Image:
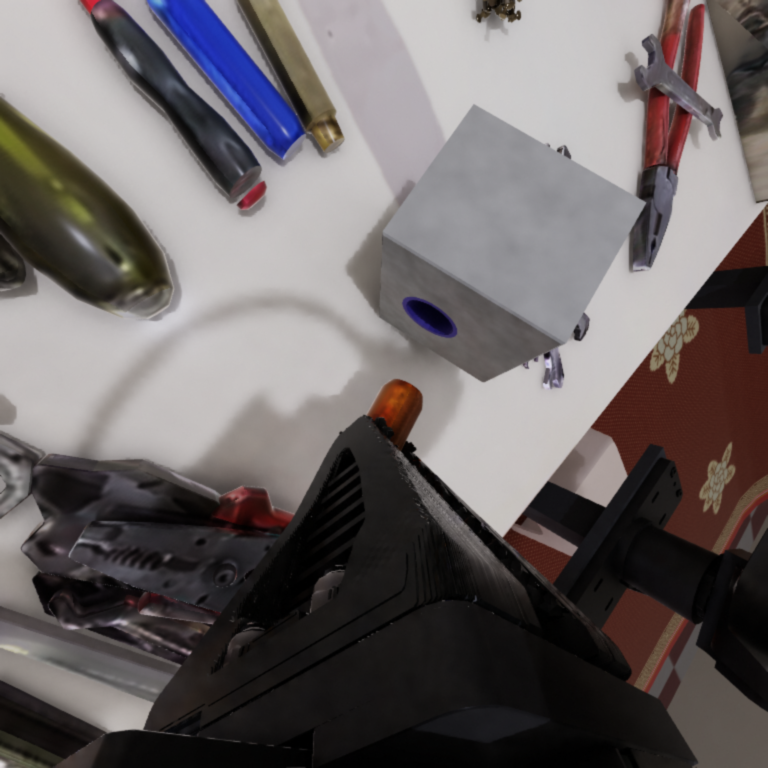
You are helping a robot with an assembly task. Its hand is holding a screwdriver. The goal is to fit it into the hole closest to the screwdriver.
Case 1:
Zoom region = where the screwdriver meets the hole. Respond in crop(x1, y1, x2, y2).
crop(340, 230, 530, 420)
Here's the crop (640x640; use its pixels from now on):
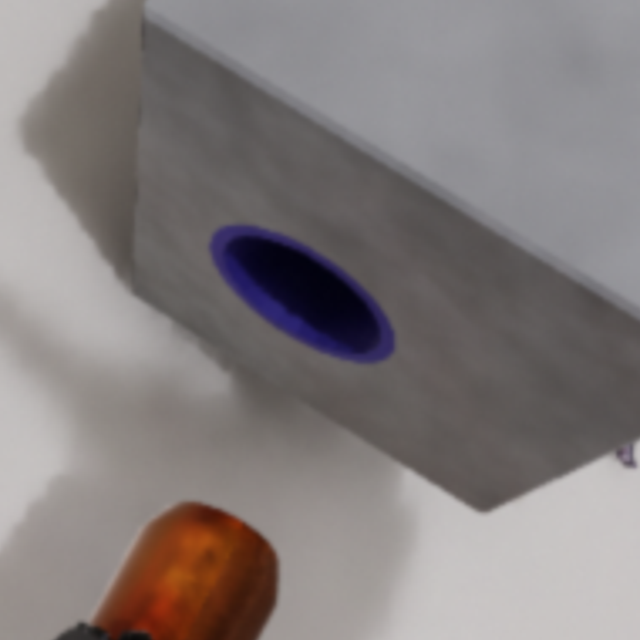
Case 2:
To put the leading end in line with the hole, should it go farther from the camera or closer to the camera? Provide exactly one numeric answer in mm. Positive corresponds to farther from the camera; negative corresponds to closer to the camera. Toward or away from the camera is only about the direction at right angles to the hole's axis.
+8.5
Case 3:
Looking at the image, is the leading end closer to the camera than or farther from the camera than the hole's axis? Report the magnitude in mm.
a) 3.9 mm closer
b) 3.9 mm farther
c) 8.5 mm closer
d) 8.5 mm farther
c
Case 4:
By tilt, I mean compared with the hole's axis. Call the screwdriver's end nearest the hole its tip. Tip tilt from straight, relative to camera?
13.6° away from the camera.
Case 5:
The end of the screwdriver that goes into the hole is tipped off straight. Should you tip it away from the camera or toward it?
toward
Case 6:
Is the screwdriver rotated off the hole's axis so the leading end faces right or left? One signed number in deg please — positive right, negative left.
-4.1
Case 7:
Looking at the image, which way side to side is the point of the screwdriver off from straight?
Left
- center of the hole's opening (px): (300, 297)
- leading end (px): (221, 539)
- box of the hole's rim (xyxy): [222, 235, 380, 353]
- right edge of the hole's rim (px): (380, 348)
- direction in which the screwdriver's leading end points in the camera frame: [0.45, -0.81, 0.38]
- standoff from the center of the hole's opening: 32.7 mm
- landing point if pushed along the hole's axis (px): (370, 308)
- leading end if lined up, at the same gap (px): (159, 512)
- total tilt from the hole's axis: 14.2°
